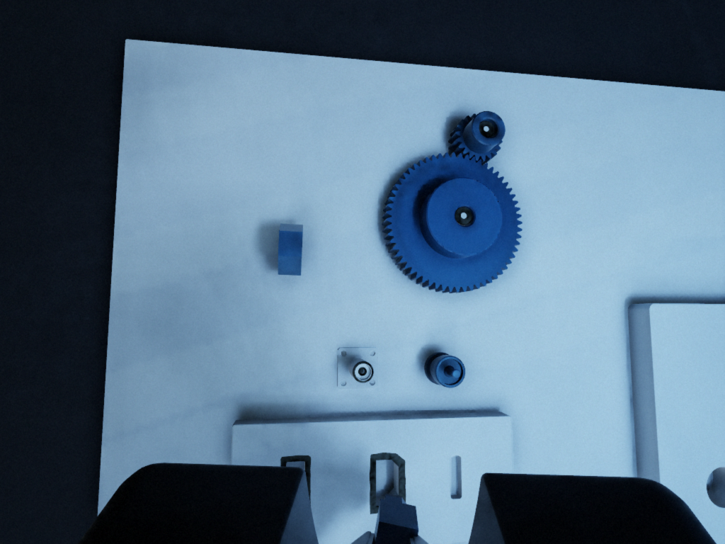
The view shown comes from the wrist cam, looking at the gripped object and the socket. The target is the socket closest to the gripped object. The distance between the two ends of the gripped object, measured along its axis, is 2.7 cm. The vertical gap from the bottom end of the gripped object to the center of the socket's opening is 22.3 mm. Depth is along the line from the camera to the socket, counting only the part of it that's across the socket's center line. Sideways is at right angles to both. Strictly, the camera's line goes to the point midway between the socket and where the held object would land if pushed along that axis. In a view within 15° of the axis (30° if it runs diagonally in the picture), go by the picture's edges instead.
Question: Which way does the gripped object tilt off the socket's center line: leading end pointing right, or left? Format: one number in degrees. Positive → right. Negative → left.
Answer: +12
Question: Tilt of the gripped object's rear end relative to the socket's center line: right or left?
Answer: left
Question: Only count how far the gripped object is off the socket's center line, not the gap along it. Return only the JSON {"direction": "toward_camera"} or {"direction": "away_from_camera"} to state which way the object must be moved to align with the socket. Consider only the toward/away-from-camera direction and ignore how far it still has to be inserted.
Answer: {"direction": "toward_camera"}
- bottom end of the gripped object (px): [392, 519]
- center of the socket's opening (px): [387, 482]
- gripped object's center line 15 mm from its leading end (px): [392, 541]
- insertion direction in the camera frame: [-0.15, 0.10, 0.98]
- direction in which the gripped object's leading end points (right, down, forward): [0.07, 0.07, 1.00]
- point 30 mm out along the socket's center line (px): [405, 514]
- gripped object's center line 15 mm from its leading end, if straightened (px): [402, 539]
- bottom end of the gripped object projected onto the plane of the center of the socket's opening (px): [380, 495]
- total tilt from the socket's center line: 12°
